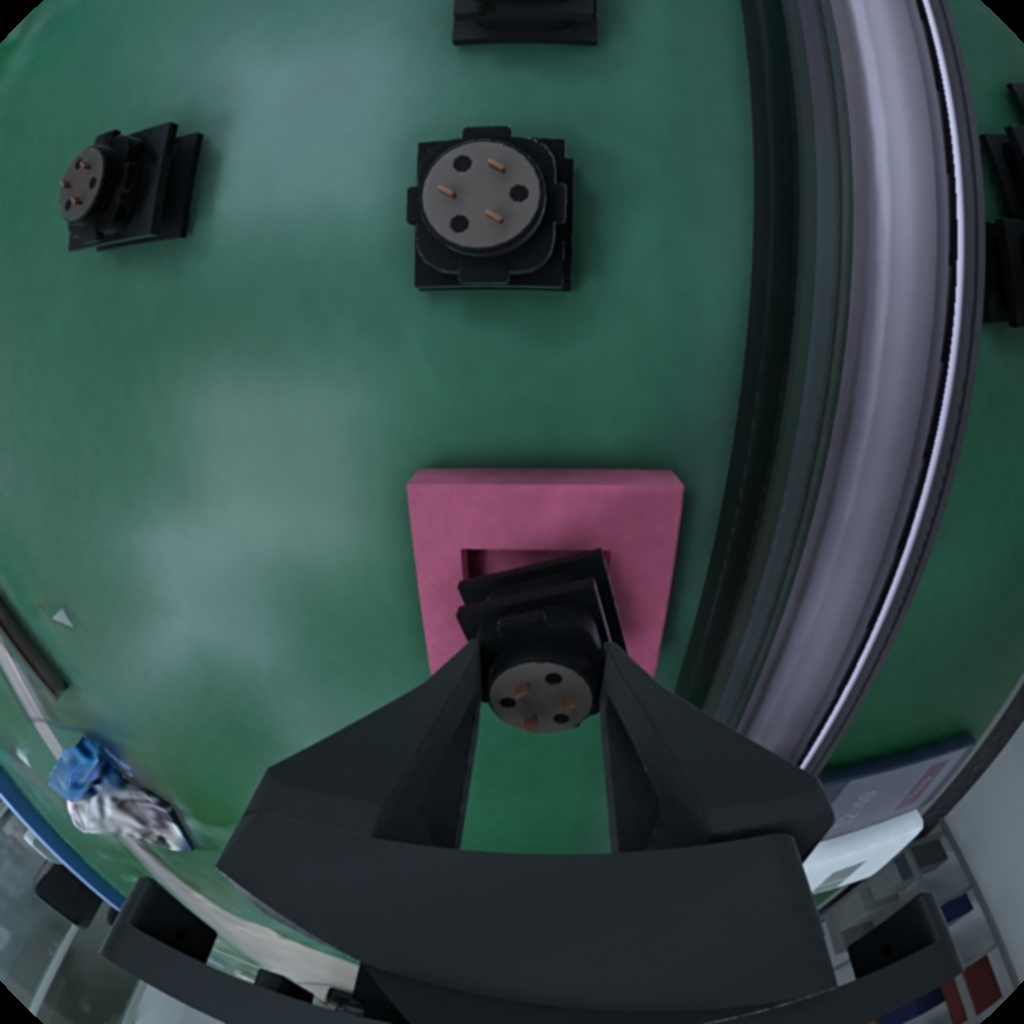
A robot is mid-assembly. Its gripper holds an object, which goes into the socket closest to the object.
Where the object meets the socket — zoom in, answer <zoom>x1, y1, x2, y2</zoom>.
<zoom>390, 480, 720, 810</zoom>
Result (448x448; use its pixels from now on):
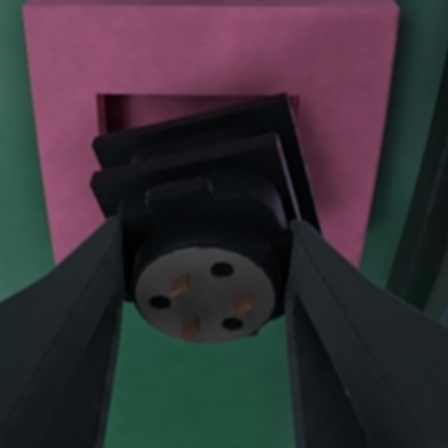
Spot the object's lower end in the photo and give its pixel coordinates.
(213, 189)
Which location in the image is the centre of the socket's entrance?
(197, 174)
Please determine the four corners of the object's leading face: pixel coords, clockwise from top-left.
(93, 136), (286, 90), (323, 235), (151, 268)
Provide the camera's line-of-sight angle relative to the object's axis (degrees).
36°
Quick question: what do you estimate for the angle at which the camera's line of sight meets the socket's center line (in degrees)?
34°
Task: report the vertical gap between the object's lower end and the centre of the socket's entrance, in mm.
6 mm
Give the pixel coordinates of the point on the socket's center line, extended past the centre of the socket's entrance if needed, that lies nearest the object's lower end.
(196, 189)
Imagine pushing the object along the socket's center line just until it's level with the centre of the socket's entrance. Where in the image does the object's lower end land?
(213, 174)
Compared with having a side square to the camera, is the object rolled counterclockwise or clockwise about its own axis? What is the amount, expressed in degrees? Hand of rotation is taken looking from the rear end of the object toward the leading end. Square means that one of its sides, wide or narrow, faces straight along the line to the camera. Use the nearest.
counterclockwise, 19°
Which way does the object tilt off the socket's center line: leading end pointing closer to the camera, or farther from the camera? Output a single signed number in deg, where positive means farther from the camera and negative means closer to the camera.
-1
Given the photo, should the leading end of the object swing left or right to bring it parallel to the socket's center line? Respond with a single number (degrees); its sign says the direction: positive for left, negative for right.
+2
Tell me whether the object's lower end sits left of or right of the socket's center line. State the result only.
right
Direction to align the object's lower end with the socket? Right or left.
left
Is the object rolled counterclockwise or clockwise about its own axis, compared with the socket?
counterclockwise
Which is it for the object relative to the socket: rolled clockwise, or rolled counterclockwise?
counterclockwise
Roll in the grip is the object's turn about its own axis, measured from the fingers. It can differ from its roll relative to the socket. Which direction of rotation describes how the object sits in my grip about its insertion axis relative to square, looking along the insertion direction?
Counterclockwise
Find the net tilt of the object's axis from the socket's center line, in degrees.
2°
